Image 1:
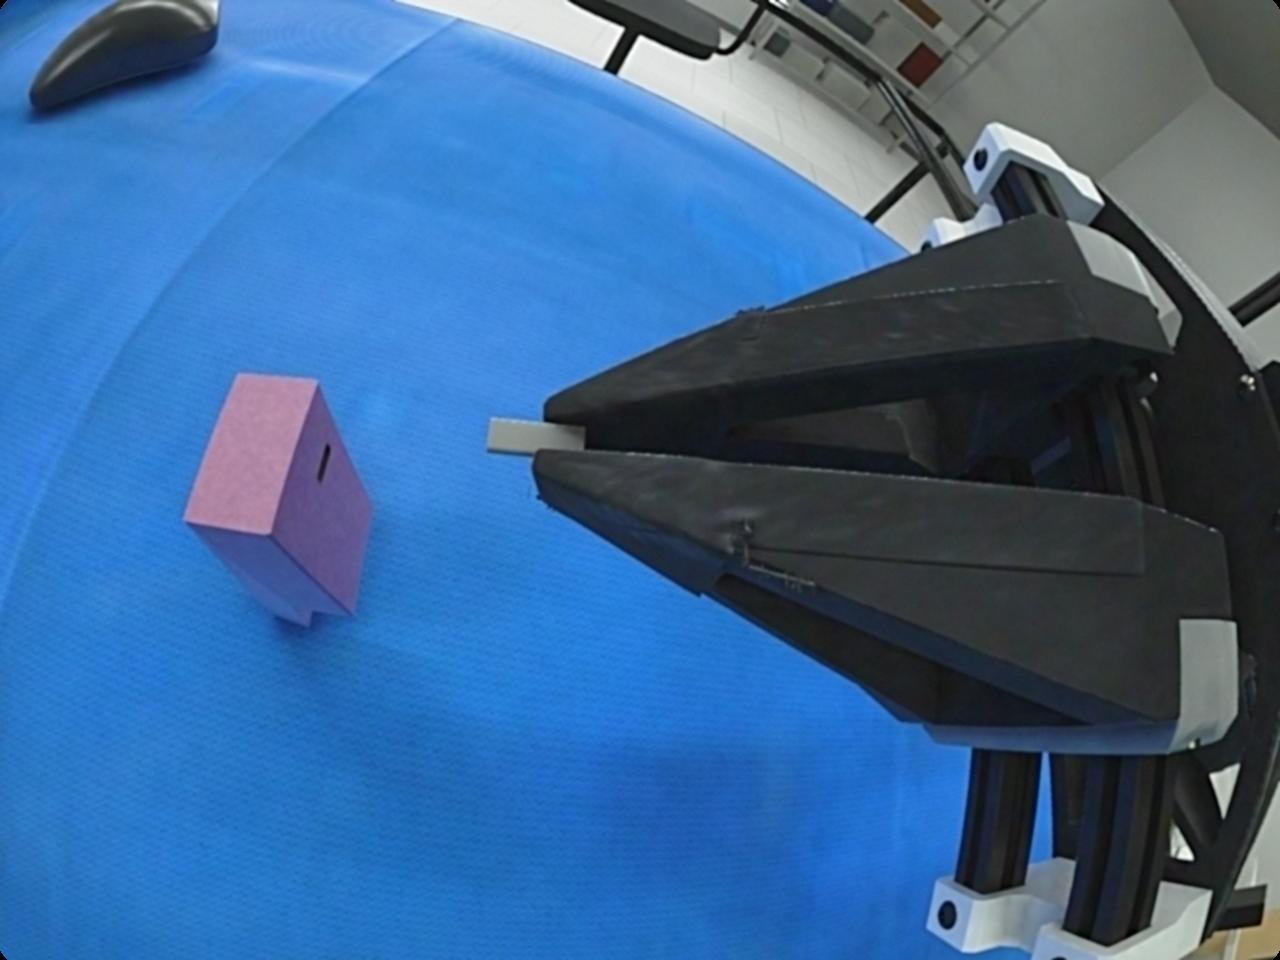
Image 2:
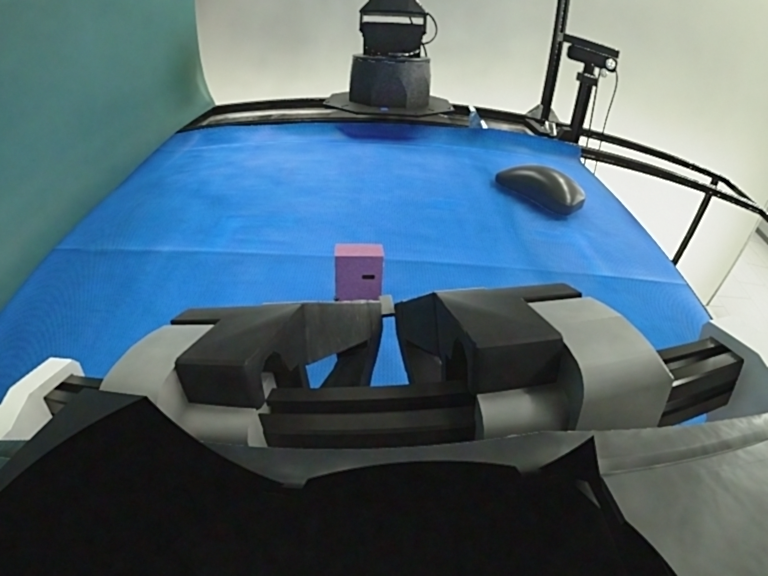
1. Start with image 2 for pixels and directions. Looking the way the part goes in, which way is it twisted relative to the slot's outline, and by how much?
Counterclockwise, 8°
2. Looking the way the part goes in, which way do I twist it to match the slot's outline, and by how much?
Clockwise, 8°
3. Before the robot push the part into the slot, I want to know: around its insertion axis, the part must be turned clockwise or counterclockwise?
Clockwise
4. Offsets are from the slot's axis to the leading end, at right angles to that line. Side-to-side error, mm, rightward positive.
5.7 mm
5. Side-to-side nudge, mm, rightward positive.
-5.7 mm
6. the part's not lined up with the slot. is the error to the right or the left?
to the right
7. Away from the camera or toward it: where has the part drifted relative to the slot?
Toward it
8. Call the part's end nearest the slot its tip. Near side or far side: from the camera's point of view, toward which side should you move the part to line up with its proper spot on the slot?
Far side
